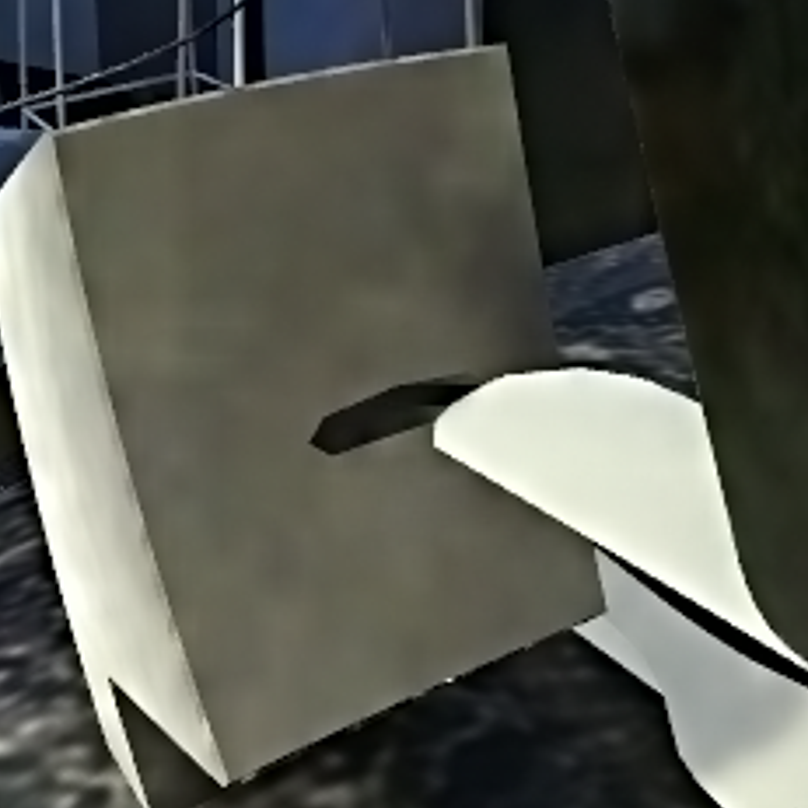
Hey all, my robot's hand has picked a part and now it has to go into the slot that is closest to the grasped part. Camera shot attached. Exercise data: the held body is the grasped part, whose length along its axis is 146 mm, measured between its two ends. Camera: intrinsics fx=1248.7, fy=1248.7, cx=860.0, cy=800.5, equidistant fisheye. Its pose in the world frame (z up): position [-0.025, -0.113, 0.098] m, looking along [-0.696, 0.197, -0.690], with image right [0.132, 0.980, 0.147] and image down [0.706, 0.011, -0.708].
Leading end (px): (502, 389)
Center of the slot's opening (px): (400, 408)
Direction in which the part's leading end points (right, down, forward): [-0.66, -0.46, 0.60]
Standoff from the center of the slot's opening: 21.3 mm
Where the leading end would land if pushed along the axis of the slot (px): (357, 386)
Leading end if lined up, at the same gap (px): (553, 418)
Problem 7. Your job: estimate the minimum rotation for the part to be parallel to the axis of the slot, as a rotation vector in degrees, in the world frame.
[5, -9, 4]
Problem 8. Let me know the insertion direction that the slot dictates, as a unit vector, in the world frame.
[-0.74, -0.57, -0.35]
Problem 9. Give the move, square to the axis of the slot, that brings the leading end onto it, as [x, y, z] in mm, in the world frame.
[-1.0, 2.8, -2.3]
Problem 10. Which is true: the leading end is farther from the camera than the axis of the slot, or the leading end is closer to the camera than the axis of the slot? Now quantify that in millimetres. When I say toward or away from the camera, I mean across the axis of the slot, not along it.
3.5 mm closer
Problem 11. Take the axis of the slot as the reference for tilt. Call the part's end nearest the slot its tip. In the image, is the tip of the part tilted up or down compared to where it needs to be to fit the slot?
up
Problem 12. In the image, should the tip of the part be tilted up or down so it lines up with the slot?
down
